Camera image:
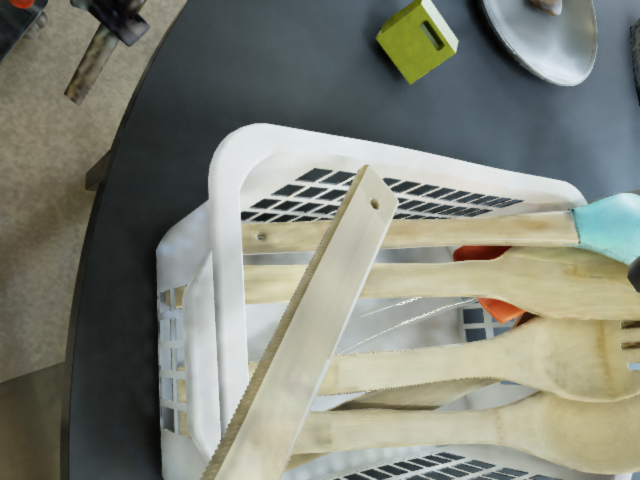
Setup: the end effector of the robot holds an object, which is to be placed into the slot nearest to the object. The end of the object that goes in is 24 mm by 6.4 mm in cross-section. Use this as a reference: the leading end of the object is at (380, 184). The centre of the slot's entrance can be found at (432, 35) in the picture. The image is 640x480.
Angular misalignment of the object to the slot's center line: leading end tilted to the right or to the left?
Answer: right

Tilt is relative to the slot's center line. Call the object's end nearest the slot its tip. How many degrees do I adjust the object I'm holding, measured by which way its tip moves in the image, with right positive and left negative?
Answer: -5°

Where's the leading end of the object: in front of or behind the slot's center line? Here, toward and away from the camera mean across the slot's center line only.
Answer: behind

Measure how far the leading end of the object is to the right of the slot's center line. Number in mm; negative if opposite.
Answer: -0.6

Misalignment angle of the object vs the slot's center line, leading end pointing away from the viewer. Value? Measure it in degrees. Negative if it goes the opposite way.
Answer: -1

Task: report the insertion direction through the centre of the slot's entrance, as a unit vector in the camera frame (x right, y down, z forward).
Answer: [0.25, -0.56, 0.79]

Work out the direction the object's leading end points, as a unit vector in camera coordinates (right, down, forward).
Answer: [0.33, -0.55, 0.77]

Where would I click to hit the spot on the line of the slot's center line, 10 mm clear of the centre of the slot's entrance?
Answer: (430, 39)

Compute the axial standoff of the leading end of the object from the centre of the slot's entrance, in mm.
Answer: 221.3 mm

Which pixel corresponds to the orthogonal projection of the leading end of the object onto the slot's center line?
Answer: (383, 179)

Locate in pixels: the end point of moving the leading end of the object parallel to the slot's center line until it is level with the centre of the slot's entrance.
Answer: (430, 38)

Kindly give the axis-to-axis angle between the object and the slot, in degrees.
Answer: 5 degrees
